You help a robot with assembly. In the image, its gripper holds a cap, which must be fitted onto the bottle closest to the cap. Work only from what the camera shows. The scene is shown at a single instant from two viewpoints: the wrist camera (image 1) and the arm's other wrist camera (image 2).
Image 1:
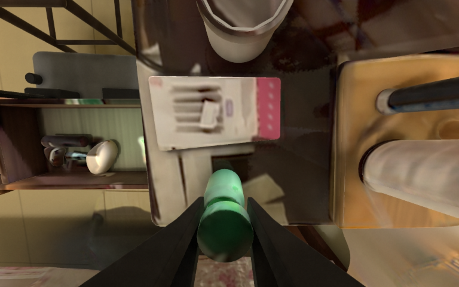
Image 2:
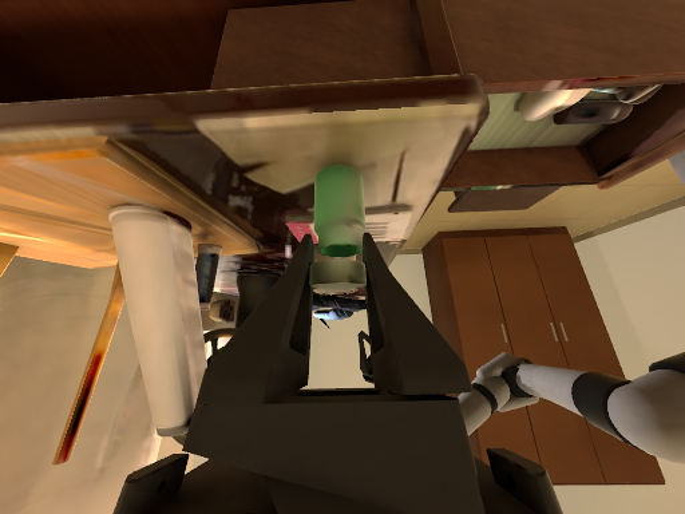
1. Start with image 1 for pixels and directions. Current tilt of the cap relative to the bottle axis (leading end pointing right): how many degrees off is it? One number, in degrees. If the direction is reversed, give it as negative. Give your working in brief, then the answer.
Leading end at (225, 224)
10 mm back along its center line: (225, 235)
If it were straight, that would be at (225, 236)
The difference has a component of 0.2 px right
At about 1.91 px/mm, that's 0.2 / 1.91 = 0.1 mm
Its back end leans asin(0.1 / 10) = 1° that way, so its leading end points left
Answer: -1
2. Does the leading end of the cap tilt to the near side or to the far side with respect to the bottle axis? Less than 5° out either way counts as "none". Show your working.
If it were straight, the cap would be seen about 35° from end-on
It's seen about 32° from end-on
Its back end leans 35 - 32 = 3° to the near side, so its leading end points to the far side
Answer: none
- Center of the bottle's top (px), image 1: (223, 213)
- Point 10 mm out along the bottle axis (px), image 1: (222, 223)
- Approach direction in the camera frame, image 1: [-0.01, -0.15, 0.99]
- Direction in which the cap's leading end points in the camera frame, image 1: [-0.02, -0.10, 0.99]
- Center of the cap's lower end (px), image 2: (337, 265)
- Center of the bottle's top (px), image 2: (340, 251)
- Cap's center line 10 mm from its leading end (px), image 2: (338, 284)
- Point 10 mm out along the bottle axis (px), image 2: (341, 268)
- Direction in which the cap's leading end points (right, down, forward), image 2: [-0.01, -0.97, 0.24]
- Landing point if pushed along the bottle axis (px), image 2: (337, 250)
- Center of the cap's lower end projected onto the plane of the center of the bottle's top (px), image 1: (225, 216)
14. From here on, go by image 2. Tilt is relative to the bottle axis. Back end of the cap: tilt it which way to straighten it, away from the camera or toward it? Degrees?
Toward the camera, 3°
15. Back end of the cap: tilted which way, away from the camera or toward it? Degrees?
Away from the camera, 3°
